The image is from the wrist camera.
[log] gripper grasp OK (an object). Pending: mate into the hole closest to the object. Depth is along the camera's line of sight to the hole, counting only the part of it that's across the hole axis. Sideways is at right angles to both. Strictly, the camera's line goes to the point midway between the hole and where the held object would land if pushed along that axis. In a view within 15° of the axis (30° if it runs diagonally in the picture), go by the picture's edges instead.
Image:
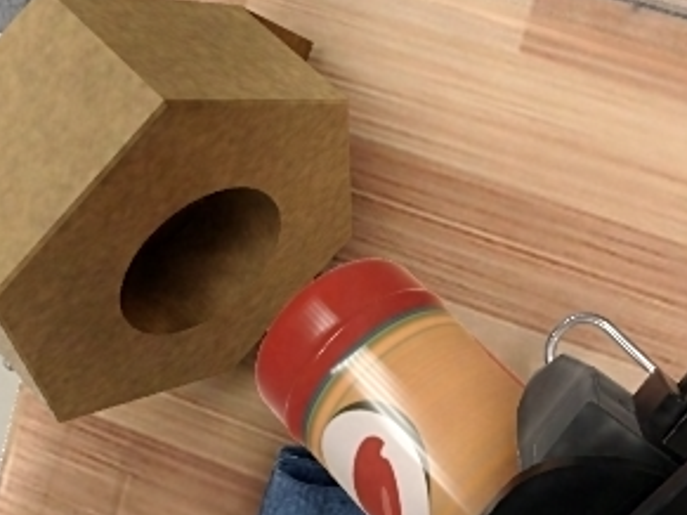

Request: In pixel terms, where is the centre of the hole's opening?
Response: [205, 263]

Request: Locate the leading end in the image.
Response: [328, 325]

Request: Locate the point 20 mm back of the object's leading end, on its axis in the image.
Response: [399, 398]

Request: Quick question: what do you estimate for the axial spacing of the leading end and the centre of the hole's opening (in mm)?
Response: 32.7

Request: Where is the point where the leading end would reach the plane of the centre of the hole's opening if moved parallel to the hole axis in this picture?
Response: [215, 214]

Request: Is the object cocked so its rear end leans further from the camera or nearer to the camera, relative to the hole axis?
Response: Nearer

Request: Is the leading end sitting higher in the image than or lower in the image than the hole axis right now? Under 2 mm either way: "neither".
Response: Higher

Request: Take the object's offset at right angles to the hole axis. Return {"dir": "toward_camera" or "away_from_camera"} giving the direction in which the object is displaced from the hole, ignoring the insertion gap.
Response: {"dir": "toward_camera"}

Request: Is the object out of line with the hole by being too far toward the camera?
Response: Yes

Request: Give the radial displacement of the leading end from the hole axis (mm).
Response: 12.3

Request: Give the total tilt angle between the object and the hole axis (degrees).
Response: 5
